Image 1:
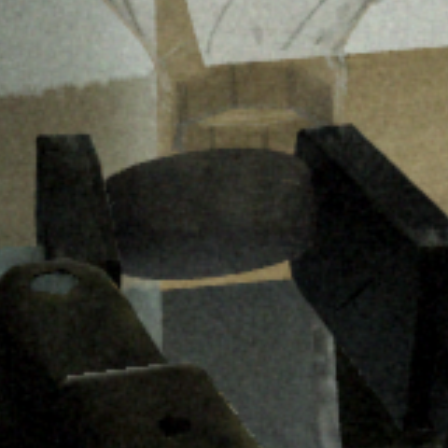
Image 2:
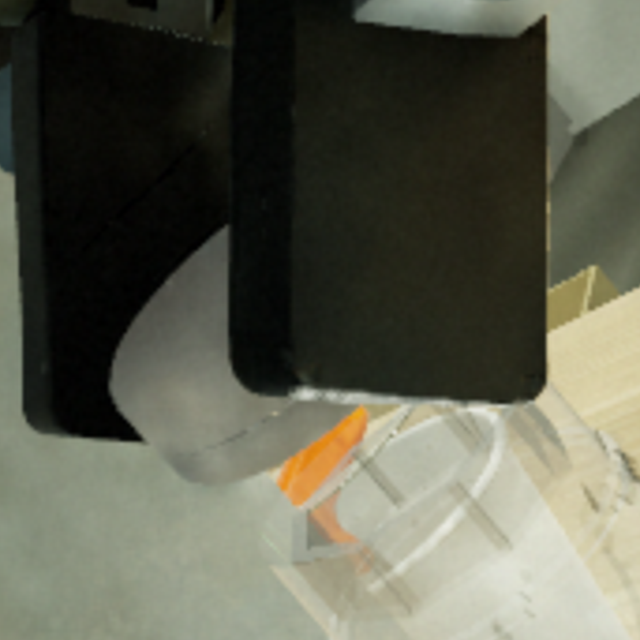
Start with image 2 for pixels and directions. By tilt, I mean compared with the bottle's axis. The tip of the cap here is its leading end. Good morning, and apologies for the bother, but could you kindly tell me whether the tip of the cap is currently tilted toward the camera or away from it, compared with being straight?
Away
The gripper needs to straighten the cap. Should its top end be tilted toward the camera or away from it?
away
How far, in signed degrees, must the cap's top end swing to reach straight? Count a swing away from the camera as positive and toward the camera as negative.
+8.5°
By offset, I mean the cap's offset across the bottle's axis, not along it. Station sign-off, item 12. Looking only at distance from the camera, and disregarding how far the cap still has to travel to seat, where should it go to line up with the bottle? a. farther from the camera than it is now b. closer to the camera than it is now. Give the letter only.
b
